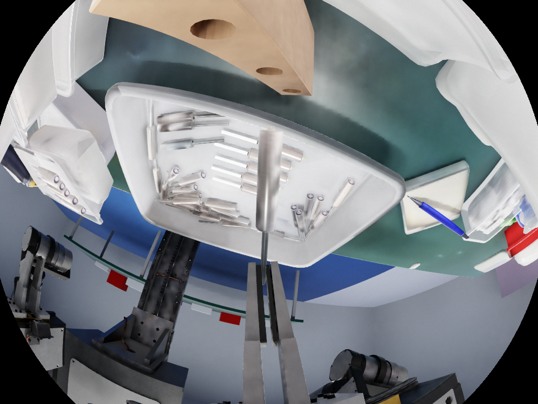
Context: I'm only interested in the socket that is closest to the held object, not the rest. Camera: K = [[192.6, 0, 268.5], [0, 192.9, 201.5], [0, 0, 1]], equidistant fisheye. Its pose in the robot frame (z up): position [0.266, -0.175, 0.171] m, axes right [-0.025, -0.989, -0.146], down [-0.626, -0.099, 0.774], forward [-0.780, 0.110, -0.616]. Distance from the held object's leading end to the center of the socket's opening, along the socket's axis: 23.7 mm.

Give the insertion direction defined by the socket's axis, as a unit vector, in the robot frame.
[0.86, 0.00, -0.51]

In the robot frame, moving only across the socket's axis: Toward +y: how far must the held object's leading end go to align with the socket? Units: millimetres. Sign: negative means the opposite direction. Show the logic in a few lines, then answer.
Move to the right ≈ -2.1 mm, along [-0.07, -0.99, -0.12]
Move away from the viewer ≈ -4.4 mm, along [-0.50, 0.14, -0.85]
y: -2.1 × -0.99 + -4.4 × 0.14 = 1.5 mm
=> +1.5

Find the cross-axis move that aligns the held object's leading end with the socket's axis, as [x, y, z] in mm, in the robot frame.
[2.3, 1.5, 4.0]

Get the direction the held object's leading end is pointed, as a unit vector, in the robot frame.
[0.87, -0.01, -0.50]

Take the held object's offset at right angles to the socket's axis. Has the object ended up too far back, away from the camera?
Yes

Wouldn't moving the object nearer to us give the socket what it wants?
Yes

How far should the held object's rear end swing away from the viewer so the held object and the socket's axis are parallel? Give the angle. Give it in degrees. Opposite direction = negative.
-1
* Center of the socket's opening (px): (269, 71)
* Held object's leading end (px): (271, 126)
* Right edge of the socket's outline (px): (283, 72)
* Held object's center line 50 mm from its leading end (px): (265, 228)
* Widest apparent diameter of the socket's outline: 27 px
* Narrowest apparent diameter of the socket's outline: 8 px
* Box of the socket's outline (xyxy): [255, 67, 283, 75]
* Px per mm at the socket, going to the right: 2.4
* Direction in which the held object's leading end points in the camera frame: [0.06, -0.93, -0.37]
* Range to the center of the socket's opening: 8.5 cm
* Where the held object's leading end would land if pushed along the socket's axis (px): (274, 74)
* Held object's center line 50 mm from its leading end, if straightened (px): (265, 229)
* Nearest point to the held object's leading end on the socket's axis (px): (266, 125)
